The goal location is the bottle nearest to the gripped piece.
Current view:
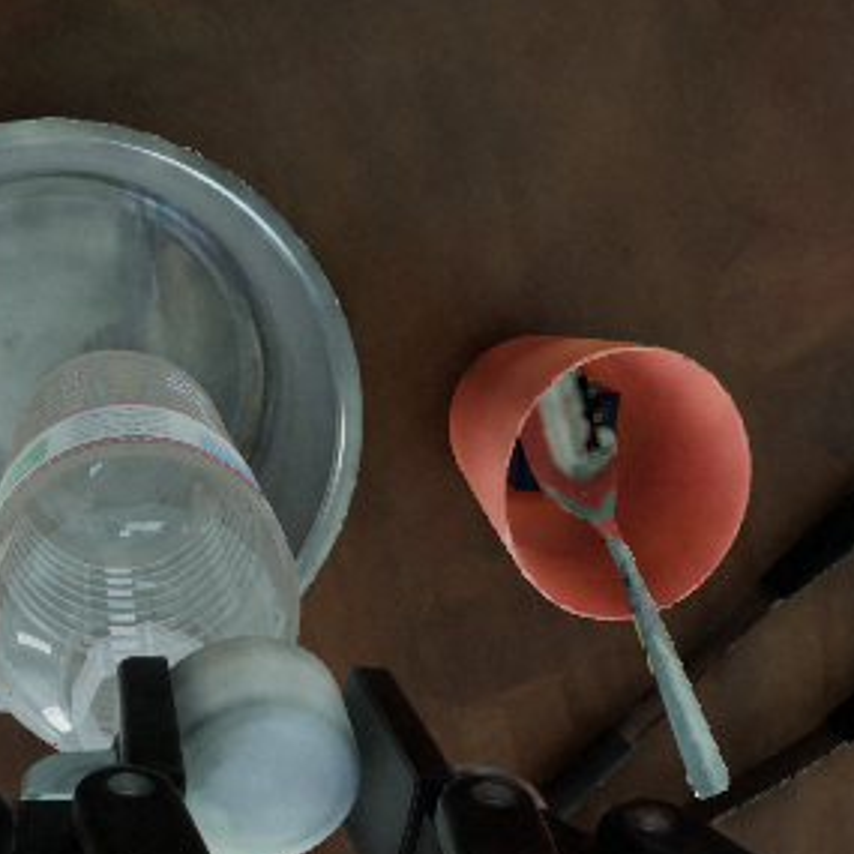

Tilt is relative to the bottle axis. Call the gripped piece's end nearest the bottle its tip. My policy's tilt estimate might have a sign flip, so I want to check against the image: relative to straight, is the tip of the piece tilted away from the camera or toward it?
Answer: The tip is tilted toward the camera.
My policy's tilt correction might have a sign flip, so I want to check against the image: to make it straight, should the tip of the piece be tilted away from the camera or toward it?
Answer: The tip should be tilted away from the camera.
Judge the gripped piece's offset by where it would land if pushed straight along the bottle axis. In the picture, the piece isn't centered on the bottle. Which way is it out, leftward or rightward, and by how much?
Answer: Rightward, 14.2 mm
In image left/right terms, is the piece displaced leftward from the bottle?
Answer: No
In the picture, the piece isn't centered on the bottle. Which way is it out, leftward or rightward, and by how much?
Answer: Rightward, 14.2 mm
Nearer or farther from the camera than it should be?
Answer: nearer
